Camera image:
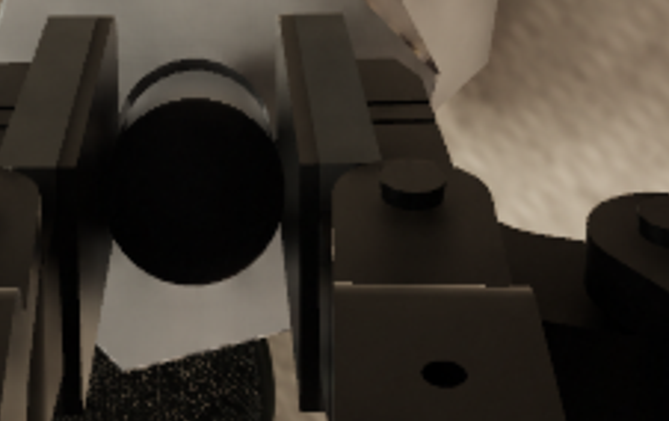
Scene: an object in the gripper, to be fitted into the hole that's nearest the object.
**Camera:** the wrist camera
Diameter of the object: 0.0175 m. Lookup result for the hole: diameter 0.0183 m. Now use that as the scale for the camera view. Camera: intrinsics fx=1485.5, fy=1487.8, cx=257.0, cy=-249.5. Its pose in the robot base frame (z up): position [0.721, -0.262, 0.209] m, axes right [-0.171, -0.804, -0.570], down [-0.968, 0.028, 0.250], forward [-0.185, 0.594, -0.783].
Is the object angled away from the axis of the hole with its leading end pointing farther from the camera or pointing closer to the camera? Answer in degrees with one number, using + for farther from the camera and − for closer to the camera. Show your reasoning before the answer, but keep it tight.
Leading end at [195, 146]
30 mm back along its center line: [194, 191]
If it were straight, that would be at [188, 245]
The difference has a component of 53.1 px closer to the camera
At about 10.27 px/mm, that's 53.1 / 10.27 = 5.2 mm
Its rear end leans asin(5.2 / 30) = 10° that way, so its leading end points farther from the camera
Answer: 10
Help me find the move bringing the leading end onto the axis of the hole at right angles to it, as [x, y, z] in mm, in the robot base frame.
[-0.1, 0.3, 0.2]
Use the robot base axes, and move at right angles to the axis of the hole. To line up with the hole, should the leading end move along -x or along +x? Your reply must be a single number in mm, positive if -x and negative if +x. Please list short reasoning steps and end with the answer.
Move right ≈ -0.3 mm, along [-0.24, -0.79, -0.57]
Move farther from the camera ≈ 0.2 mm, along [-0.96, 0.12, 0.25]
x: -0.3 × -0.24 + 0.2 × -0.96 = -0.1 mm
Answer: 0.1
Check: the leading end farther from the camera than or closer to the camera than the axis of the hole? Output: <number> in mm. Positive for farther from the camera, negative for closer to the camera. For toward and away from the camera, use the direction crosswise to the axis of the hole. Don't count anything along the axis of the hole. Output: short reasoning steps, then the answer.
Leading end at [195, 146], hole at [193, 134]
Gap along the axis ≈ 4.9 mm
Pushed straight in, it lands at [196, 133]
Its miss has a component of 1.6 px closer to the camera
Scale that way ≈ 8.28 px/mm
Offset = 1.6 / 8.28 = 0.2 mm
Answer: -0.2
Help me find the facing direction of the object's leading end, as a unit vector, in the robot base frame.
[-0.29, 0.62, -0.73]
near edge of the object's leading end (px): [201, 69]
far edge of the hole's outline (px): [188, 210]
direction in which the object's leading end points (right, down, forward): [-0.04, 0.12, 0.99]
